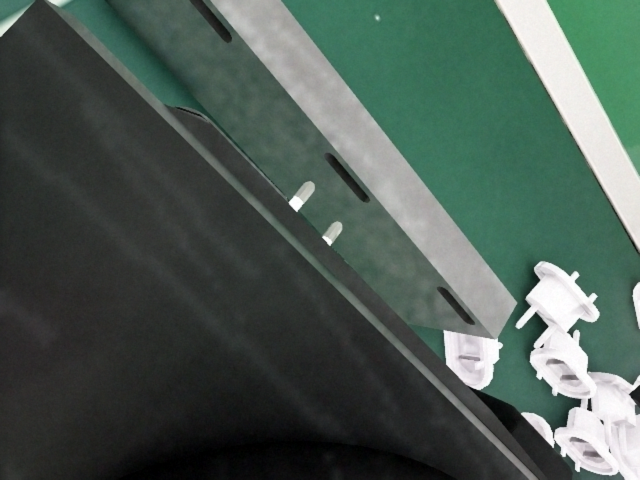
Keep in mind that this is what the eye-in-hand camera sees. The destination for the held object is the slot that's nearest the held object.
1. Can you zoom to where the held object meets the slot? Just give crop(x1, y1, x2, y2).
crop(260, 80, 430, 250)
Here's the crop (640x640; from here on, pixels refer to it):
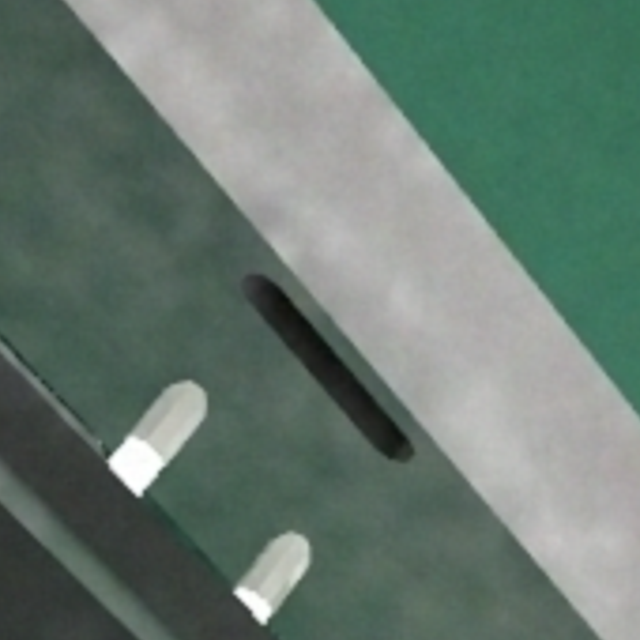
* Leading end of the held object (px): x=248, y=468
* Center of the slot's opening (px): x=328, y=370
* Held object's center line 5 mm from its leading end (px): x=215, y=510
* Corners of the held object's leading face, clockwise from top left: x=168, y=375, x=200, y=375, x=324, y=555, x=292, y=552
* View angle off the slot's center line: 61.1 degrees
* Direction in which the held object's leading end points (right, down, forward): [0.55, -0.73, 0.40]
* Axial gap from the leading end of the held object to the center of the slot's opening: 15.9 mm
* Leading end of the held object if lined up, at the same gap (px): x=225, y=492
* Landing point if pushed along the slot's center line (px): x=355, y=342
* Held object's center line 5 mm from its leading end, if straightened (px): x=213, y=510

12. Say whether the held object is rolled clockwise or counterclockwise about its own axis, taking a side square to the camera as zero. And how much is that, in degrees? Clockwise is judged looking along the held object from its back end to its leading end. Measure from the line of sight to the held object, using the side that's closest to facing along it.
Clockwise, 33.8 degrees

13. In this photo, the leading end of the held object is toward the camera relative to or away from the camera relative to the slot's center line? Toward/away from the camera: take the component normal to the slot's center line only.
Toward

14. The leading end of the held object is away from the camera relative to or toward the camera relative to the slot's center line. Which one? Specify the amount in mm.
Toward, 6.9 mm

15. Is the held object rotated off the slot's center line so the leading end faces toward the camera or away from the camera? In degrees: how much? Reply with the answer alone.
Away, 2.6 degrees

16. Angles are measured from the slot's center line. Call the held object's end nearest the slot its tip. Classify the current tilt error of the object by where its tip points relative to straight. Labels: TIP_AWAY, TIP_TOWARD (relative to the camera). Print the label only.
TIP_AWAY

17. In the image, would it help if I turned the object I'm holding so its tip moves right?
Yes

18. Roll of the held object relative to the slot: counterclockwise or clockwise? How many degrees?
Clockwise, 14.7 degrees
